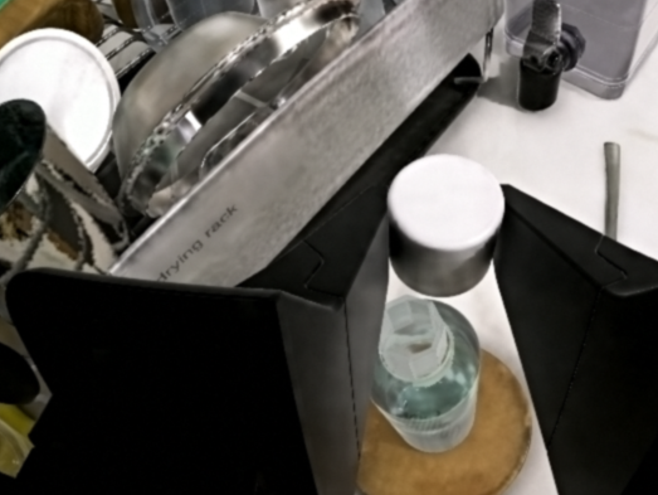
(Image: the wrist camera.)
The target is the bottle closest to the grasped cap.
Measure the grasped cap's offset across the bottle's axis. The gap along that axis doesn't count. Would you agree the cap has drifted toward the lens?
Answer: No
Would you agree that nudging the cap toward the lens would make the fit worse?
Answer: No
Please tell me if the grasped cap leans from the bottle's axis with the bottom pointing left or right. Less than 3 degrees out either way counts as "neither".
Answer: left
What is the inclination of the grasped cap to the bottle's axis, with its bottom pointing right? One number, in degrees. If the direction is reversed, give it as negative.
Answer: -6
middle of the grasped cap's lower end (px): [440, 251]
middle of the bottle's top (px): [407, 327]
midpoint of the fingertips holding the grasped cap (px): [430, 208]
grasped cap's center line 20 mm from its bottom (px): [446, 200]
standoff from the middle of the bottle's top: 16.1 mm
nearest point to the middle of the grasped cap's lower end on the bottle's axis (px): [400, 303]
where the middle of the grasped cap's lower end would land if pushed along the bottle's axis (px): [443, 281]
